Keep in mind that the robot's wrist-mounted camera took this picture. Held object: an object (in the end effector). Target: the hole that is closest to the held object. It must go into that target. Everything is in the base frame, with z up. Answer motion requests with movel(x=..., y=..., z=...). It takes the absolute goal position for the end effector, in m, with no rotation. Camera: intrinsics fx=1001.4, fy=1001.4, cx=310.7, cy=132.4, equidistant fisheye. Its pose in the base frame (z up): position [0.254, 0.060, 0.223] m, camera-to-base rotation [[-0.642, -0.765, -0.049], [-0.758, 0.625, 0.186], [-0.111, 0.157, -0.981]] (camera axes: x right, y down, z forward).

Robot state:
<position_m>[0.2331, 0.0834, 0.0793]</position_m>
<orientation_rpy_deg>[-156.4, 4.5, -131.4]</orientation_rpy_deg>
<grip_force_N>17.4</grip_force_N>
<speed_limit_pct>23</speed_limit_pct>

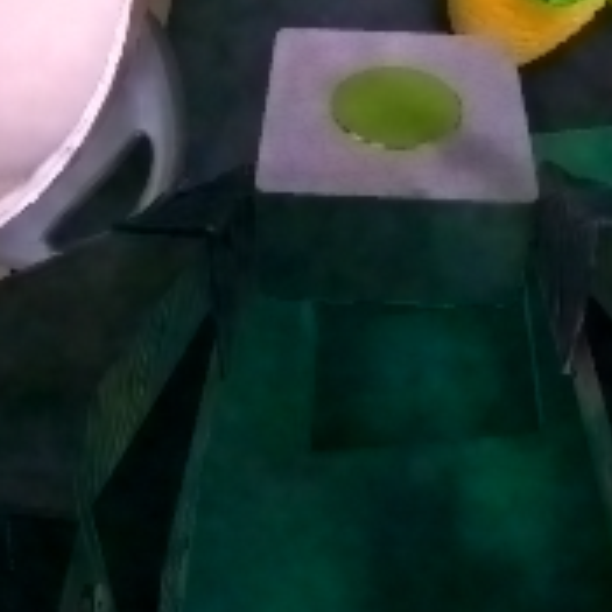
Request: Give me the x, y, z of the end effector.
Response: [0.2331, 0.0834, 0.0793]

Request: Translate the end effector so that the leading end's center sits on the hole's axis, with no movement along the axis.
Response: movel(x=0.2277, y=0.0848, z=0.0891)
